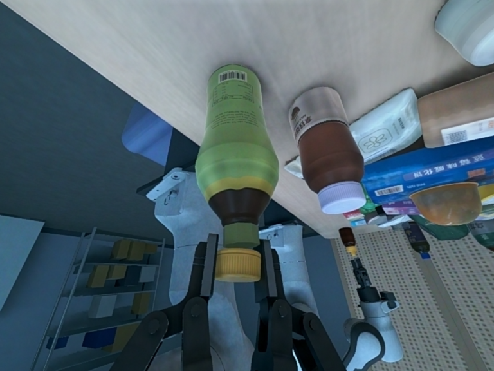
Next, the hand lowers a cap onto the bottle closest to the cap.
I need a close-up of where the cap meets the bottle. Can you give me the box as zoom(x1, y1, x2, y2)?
zoom(190, 230, 290, 330)
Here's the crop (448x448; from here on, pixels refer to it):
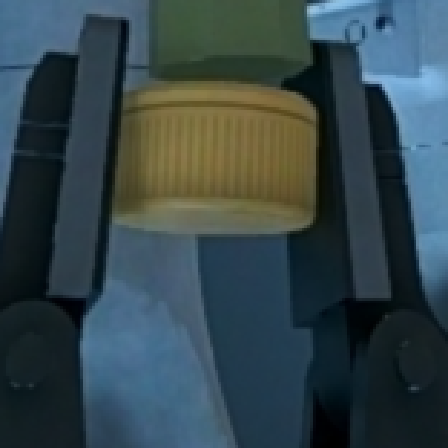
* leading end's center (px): x=214, y=106
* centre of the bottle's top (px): x=229, y=71
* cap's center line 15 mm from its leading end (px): x=209, y=213
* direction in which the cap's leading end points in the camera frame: [0.02, -0.83, 0.56]
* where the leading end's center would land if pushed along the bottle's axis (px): x=213, y=72
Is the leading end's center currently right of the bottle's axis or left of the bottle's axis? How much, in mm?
left, 3 mm
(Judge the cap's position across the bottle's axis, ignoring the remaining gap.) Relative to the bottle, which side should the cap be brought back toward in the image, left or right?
Right
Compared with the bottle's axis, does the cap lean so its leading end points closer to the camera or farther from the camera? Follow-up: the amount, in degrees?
farther, 5°
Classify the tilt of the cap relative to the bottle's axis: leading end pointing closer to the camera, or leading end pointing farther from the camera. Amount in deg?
farther, 5°
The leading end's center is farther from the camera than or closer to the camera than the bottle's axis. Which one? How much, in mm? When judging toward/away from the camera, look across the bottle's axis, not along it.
Unclear from this view: somewhere between 8 mm closer and 3 mm farther. A closer look or another angle would help.
